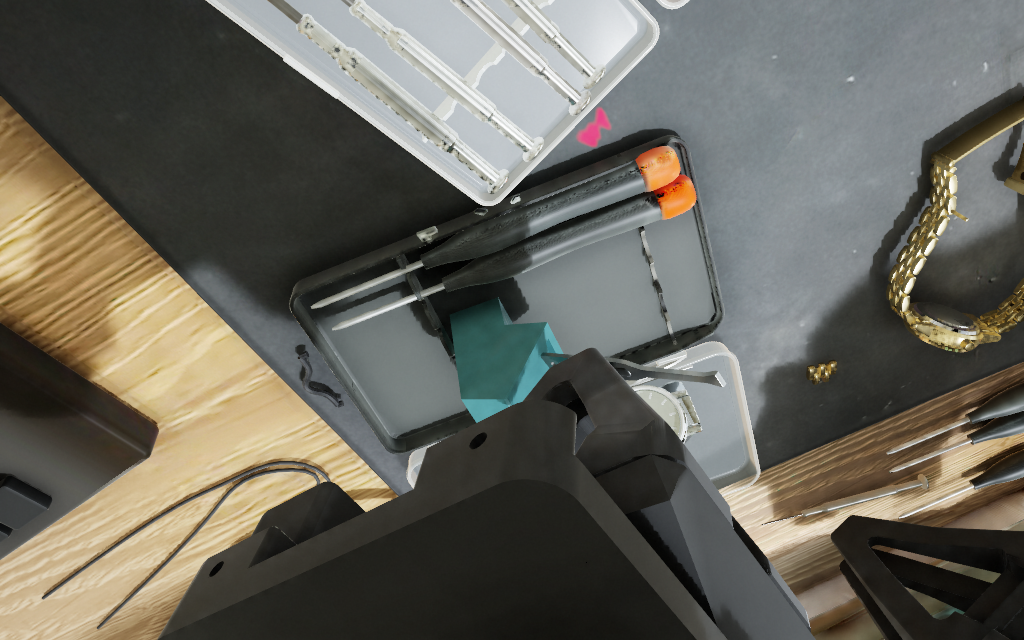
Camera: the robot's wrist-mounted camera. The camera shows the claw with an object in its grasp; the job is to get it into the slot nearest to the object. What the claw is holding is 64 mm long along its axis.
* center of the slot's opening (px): (552, 352)
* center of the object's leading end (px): (546, 362)
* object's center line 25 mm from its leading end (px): (602, 367)
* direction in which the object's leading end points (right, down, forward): [-0.52, -0.01, 0.85]
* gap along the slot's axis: 1 mm
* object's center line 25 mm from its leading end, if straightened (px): (627, 359)
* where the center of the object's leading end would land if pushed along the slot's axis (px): (542, 362)

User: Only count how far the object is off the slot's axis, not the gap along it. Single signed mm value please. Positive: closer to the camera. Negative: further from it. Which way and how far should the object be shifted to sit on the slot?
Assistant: -5

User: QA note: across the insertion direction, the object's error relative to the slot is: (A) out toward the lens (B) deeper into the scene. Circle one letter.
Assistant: A

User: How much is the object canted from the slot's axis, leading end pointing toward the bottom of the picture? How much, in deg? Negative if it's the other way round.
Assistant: -4

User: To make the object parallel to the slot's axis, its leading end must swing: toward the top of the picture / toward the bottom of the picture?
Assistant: down

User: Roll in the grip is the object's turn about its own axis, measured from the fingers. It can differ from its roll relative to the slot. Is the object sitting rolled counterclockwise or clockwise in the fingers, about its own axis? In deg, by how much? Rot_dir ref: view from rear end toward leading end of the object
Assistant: 0°

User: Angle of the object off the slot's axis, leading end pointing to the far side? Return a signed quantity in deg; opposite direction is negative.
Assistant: 24

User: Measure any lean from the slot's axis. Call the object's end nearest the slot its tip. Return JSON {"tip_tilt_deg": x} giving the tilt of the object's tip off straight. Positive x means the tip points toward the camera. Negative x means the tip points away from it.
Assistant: {"tip_tilt_deg": -24}
